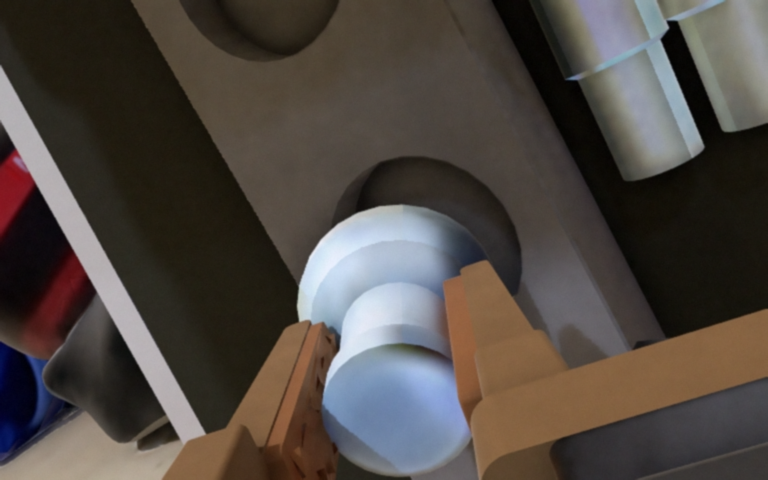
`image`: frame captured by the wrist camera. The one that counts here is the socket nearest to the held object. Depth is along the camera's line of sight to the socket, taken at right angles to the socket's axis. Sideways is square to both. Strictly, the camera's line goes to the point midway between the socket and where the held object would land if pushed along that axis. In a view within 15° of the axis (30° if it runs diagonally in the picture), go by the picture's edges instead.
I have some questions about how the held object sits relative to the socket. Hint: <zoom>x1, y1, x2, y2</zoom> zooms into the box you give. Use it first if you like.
<zoom>120, 40, 560, 480</zoom>
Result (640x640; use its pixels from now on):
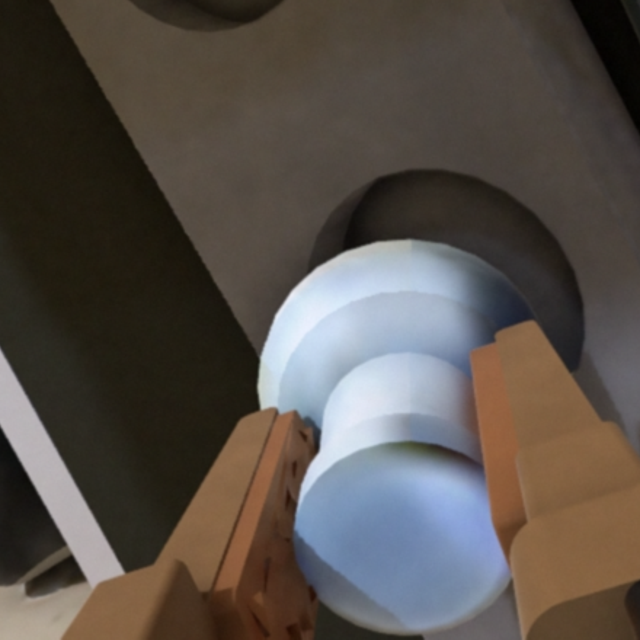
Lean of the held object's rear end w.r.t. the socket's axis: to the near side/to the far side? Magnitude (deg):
Near side, 15°
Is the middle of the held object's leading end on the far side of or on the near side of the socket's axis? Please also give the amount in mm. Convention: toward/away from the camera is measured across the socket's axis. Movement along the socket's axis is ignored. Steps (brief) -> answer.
Leading end at (406, 376), socket at (437, 313)
Gap along the axis ≈ 8.3 mm
Pushed straight in, it lands at (430, 349)
Its miss has a component of 30.8 px to the far side
Scale that way ≈ 6.98 px/mm
Offset = 30.8 / 6.98 = 4.4 mm
Final answer: Far side, 4.4 mm
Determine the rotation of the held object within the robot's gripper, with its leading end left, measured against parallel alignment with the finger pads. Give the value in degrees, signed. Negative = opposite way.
0
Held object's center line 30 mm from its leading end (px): (407, 522)
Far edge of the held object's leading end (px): (324, 478)
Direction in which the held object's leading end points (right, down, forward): [0.02, -0.34, 0.94]
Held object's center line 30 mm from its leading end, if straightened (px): (282, 514)
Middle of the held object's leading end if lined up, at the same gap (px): (412, 339)
